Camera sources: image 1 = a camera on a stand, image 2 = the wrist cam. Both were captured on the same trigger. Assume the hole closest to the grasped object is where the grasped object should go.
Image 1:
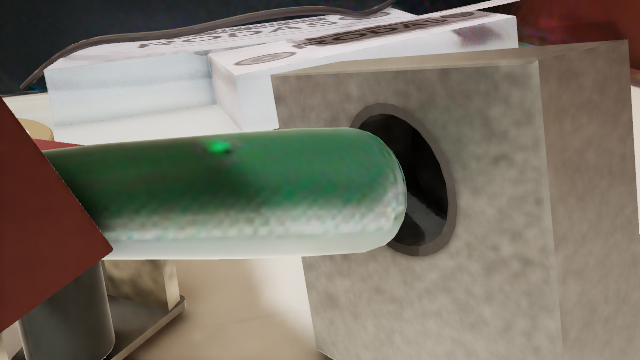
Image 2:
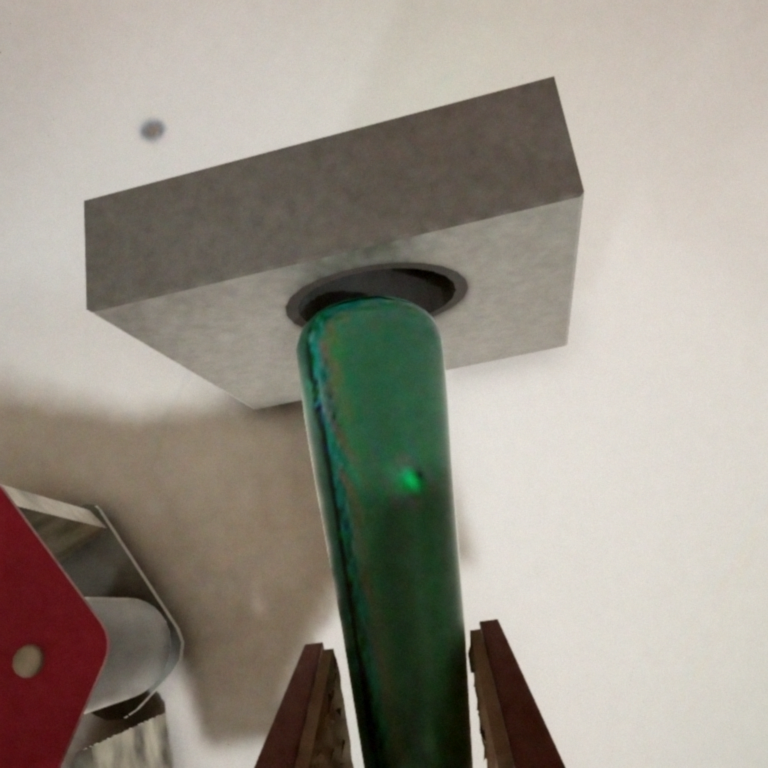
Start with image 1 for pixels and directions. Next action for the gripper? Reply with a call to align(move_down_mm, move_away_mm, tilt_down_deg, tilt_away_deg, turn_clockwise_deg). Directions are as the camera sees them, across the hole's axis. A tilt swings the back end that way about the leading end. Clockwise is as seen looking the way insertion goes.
align(-0.3, -3.6, 11, 4, 0)
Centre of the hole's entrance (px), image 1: (395, 181)
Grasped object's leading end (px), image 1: (371, 189)
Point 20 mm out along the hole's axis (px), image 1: (324, 203)
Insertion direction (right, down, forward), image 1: [0.84, -0.24, 0.49]
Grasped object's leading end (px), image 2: (366, 326)
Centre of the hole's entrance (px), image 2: (377, 301)
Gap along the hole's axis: 0.0047 m
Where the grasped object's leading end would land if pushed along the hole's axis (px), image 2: (364, 307)
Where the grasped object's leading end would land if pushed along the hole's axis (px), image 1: (387, 184)
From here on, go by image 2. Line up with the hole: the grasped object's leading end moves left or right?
Right
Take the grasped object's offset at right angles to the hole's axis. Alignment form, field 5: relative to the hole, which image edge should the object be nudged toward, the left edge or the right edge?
Right edge
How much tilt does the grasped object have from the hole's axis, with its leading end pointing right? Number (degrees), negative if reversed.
1
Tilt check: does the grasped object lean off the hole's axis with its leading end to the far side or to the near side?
Far side
